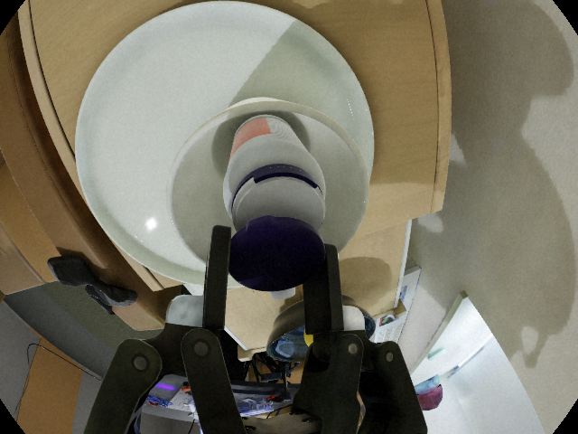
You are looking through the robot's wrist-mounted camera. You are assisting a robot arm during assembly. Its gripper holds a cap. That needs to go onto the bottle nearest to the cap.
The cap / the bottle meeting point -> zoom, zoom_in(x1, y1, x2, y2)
zoom_in(140, 130, 350, 340)
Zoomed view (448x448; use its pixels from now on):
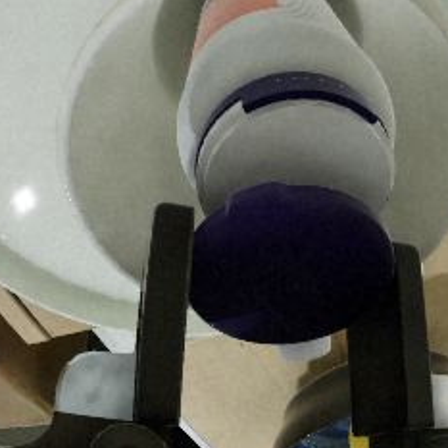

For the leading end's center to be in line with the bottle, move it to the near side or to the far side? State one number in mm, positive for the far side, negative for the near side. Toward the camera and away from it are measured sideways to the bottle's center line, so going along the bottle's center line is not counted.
-10

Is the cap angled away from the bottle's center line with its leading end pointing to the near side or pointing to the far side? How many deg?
3.7° to the near side

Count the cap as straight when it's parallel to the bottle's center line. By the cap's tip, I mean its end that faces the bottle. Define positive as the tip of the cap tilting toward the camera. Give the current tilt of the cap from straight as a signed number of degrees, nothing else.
3.7

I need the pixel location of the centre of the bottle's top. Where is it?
(299, 192)

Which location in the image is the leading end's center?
(287, 264)

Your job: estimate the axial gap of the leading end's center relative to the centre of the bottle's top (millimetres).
8

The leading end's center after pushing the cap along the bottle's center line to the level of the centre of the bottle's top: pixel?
(283, 237)
